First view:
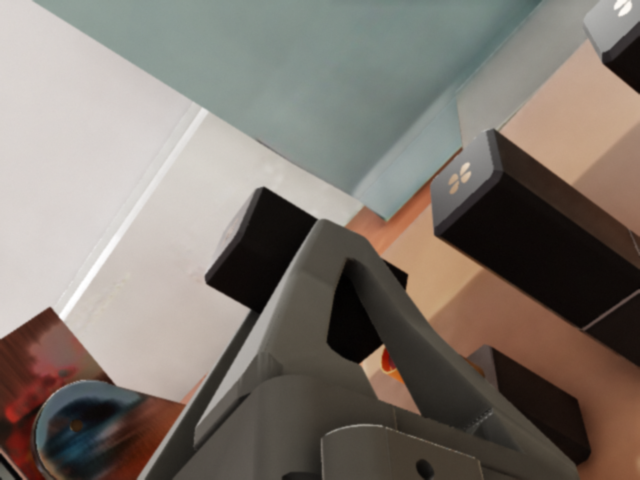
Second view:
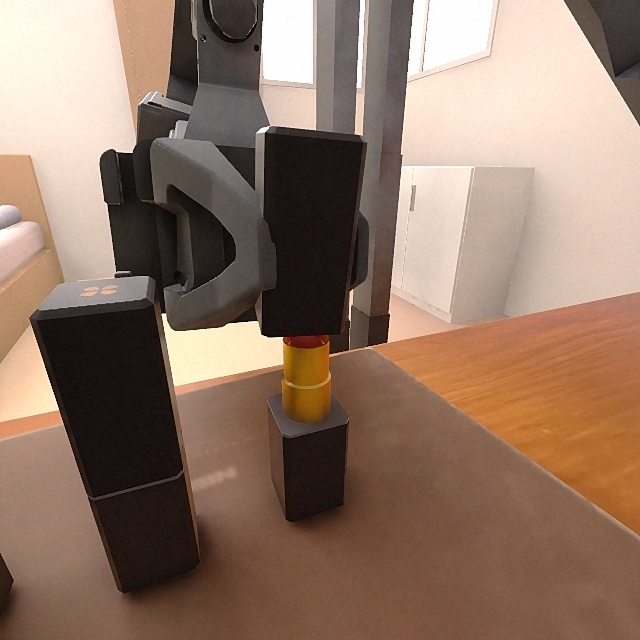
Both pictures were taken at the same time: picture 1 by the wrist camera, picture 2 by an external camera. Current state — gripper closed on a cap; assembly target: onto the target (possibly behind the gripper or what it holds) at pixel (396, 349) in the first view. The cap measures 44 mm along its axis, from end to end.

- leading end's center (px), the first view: (380, 319)
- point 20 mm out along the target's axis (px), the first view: (333, 313)
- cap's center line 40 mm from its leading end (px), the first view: (243, 240)
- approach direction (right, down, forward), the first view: [0.81, 0.50, 0.31]
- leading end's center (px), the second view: (297, 317)
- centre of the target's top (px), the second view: (306, 338)
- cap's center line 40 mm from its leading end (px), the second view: (307, 151)
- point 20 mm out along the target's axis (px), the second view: (305, 269)
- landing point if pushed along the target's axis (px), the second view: (297, 344)
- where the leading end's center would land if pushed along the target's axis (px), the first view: (404, 334)

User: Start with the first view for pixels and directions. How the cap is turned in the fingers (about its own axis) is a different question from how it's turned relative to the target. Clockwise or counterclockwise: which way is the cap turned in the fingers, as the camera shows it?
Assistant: clockwise

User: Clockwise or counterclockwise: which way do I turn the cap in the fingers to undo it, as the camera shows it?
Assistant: counterclockwise

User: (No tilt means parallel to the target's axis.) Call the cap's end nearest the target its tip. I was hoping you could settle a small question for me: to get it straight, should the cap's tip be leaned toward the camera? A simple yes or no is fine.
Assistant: No

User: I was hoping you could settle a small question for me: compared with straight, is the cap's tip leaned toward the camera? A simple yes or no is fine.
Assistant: Yes

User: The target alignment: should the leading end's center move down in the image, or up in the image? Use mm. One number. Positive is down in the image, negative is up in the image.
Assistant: 4.5

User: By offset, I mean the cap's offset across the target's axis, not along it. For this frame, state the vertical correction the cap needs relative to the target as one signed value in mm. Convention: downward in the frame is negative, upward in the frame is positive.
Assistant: -4.5 mm

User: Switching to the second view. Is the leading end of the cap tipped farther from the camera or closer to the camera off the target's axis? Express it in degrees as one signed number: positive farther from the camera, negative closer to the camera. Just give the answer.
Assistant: 3

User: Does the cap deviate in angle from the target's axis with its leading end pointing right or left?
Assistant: left

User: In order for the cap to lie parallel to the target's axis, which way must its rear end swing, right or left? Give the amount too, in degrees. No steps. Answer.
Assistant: left, 4°
